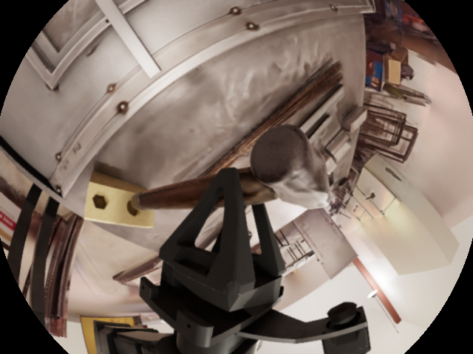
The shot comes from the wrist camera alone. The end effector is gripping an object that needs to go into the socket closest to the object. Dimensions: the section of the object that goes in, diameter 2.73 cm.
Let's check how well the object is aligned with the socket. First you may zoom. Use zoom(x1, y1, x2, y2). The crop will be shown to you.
zoom(90, 150, 190, 250)
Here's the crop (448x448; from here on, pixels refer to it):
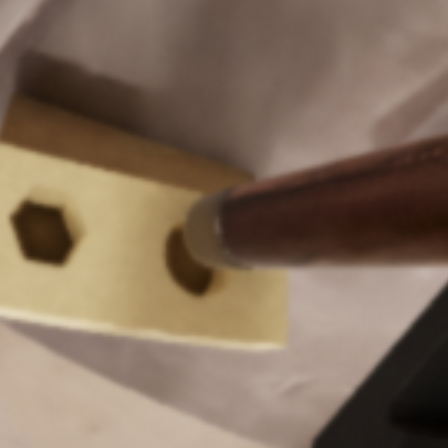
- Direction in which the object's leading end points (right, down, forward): [-0.83, 0.16, 0.54]
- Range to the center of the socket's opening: 29.9 cm
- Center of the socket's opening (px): (201, 255)
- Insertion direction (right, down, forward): [-0.80, 0.28, 0.53]
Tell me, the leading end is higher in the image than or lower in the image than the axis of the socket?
Higher
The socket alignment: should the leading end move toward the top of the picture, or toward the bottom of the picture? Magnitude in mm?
Down, 6 mm
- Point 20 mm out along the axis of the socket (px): (220, 247)
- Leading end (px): (214, 231)
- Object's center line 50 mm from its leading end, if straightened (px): (271, 203)
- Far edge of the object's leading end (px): (244, 218)
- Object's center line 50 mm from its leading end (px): (276, 223)
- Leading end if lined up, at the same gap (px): (218, 248)
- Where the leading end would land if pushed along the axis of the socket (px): (198, 239)
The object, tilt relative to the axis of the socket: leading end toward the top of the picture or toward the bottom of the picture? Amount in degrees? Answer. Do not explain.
Up, 7°
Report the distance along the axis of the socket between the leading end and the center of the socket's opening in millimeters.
Can't tell exactly from this far: roughly 0 to 31 mm. A closer look would settle it.
